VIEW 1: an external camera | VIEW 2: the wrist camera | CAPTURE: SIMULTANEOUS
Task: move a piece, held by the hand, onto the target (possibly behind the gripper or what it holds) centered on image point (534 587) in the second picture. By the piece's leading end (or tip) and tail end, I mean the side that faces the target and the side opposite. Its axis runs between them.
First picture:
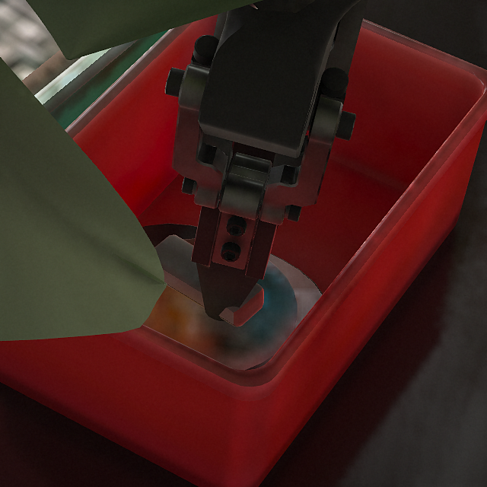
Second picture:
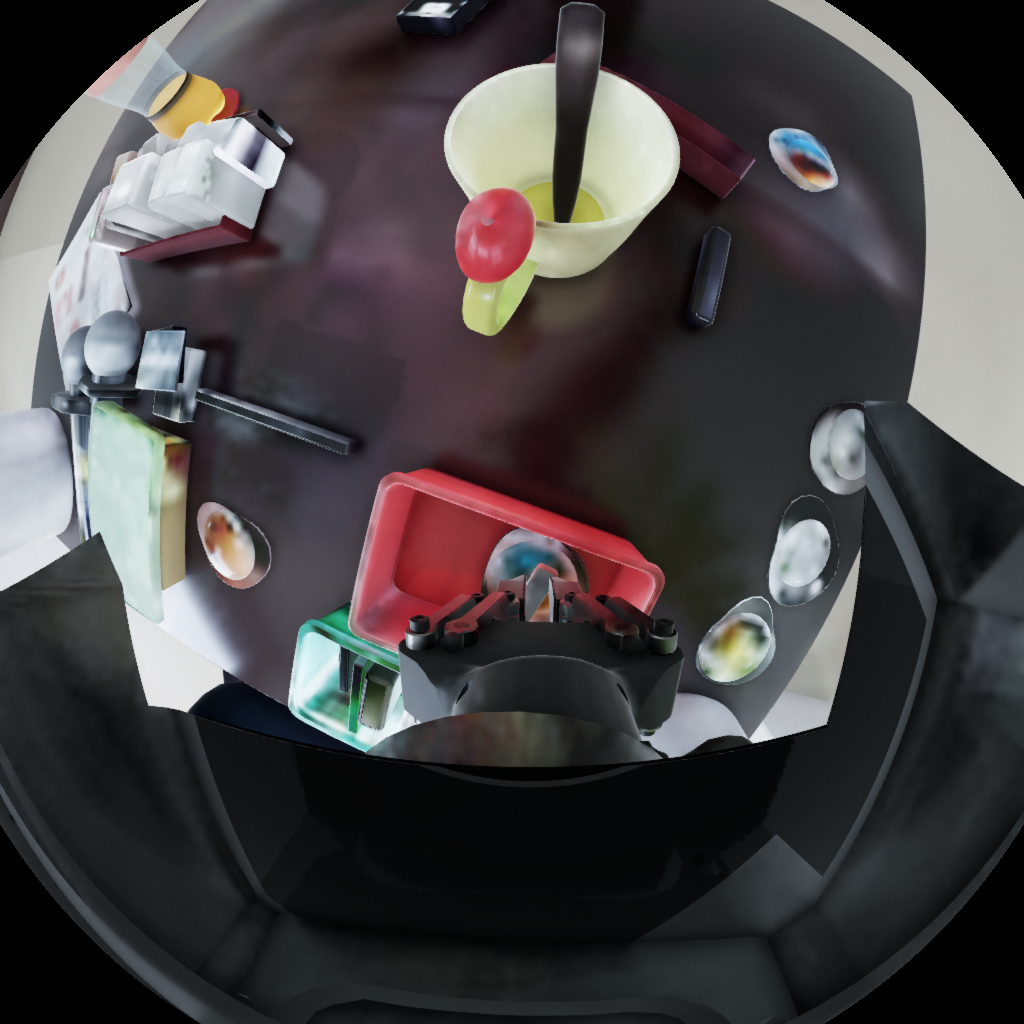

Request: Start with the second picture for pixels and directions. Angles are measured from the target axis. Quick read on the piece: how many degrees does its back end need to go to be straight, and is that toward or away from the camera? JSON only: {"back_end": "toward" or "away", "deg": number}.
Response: {"back_end": "toward", "deg": 3}
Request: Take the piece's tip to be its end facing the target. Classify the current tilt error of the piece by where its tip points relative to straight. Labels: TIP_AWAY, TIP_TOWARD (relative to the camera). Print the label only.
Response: TIP_TOWARD
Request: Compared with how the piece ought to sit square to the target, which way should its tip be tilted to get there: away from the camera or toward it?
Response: Away from the camera
